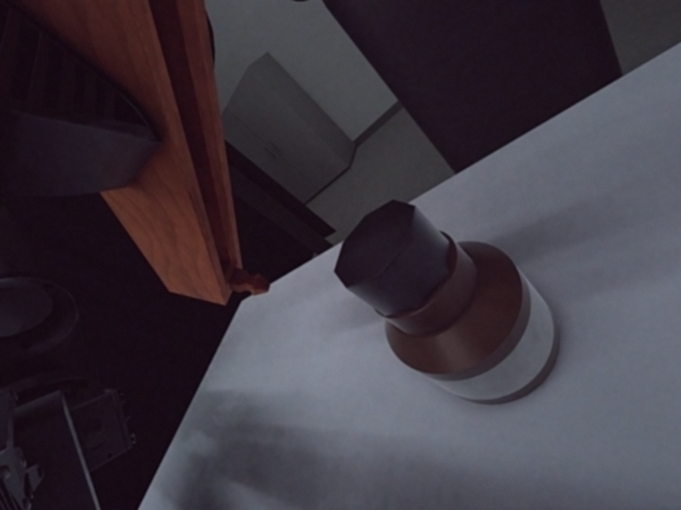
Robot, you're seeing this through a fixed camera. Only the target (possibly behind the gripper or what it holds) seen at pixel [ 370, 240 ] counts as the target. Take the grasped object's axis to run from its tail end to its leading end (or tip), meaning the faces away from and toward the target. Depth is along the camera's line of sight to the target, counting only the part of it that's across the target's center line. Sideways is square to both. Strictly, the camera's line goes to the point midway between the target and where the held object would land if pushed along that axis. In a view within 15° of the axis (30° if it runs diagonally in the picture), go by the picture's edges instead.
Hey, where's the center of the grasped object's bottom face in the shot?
(273, 156)
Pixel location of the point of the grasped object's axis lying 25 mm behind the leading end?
(162, 122)
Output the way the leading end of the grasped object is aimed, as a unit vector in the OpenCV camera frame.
[0.96, 0.27, 0.10]
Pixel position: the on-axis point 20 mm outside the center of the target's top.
(320, 197)
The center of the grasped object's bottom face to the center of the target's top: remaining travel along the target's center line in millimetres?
35.5 mm
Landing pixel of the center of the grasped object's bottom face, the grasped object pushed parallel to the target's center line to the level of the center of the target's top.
(375, 244)
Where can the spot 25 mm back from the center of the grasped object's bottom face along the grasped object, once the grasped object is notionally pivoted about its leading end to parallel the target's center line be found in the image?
(165, 63)
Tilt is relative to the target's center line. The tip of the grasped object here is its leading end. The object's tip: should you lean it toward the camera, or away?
away
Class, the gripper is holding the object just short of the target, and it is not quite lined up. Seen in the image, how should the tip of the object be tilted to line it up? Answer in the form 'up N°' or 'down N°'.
down 24°
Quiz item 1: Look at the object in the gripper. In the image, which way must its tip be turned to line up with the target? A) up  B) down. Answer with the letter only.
B
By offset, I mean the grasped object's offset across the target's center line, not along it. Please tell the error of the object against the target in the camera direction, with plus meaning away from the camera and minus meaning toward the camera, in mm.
-3.6 mm
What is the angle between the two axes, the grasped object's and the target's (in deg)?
29°
